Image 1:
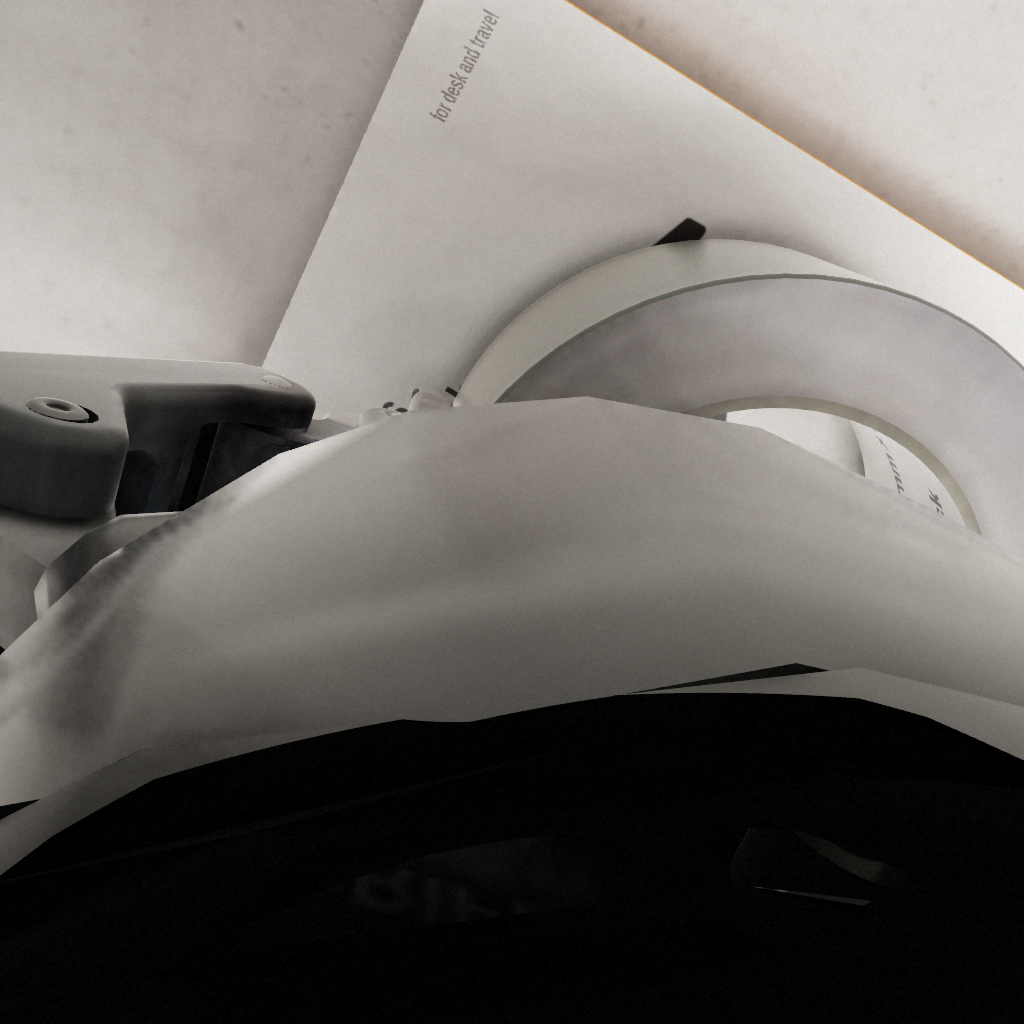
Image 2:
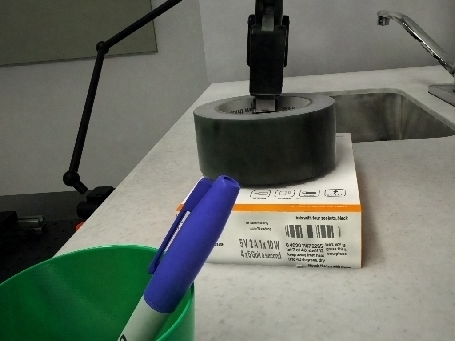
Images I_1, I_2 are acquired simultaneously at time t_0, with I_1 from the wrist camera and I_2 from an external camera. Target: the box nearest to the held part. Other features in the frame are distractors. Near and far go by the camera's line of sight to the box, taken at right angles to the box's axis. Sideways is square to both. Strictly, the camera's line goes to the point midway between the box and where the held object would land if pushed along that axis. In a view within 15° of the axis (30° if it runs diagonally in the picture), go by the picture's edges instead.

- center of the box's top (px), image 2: x=279, y=164
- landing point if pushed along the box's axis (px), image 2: x=266, y=164

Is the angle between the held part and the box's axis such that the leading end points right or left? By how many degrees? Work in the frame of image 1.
0 degrees

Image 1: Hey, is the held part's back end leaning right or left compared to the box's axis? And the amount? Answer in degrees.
0 degrees
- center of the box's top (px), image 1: x=713, y=464
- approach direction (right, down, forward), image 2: [0.09, 0.94, 0.32]

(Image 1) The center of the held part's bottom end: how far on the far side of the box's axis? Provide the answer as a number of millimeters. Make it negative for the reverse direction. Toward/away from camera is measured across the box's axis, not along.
6

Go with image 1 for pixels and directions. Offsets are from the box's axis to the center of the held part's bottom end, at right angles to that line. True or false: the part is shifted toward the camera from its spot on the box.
False
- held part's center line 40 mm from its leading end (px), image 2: x=263, y=115
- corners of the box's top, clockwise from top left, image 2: x=231, y=136, x=351, y=132, x=362, y=211, x=174, y=210
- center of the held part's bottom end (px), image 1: x=692, y=512
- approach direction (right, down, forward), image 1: [-0.03, -0.39, 0.92]
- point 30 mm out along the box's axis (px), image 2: x=277, y=130
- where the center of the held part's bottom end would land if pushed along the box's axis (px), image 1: x=690, y=506

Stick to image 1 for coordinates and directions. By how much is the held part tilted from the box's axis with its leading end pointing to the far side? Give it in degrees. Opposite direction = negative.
1
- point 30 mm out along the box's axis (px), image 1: x=750, y=519

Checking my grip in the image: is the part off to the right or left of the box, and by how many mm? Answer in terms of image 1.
Left, 9 mm
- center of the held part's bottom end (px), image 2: x=266, y=161
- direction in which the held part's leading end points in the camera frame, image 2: [0.09, 0.95, 0.31]

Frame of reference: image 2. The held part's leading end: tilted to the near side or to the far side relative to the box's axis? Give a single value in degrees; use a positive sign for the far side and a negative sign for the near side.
-1
